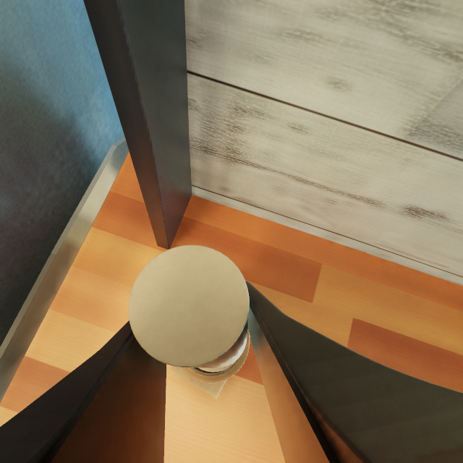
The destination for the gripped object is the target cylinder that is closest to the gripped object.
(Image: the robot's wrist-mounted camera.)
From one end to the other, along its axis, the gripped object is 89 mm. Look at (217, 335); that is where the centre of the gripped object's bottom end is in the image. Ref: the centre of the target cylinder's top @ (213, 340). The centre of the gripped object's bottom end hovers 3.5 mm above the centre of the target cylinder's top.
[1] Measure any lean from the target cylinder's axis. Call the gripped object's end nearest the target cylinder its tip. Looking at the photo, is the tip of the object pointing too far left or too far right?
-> It's pointing too far right.
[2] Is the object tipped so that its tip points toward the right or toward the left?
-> Its tip points toward the right.
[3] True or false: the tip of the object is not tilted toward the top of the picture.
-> True
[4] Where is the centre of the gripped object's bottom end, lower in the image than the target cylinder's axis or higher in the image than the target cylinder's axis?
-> higher
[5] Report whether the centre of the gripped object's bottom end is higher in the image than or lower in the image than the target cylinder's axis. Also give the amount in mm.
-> higher, 2.0 mm
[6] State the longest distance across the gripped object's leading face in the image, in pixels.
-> 63 px
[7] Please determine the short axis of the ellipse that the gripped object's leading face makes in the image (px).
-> 60 px
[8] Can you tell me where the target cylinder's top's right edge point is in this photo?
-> (243, 340)
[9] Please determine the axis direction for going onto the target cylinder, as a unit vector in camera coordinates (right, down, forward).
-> [-0.08, 0.32, 0.95]
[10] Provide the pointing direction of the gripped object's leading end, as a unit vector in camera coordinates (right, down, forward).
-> [0.04, 0.37, 0.93]
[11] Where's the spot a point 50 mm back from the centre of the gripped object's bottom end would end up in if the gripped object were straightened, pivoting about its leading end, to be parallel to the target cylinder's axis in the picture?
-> (223, 331)
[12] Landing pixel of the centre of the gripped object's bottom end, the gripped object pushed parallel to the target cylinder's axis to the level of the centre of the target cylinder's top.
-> (216, 335)
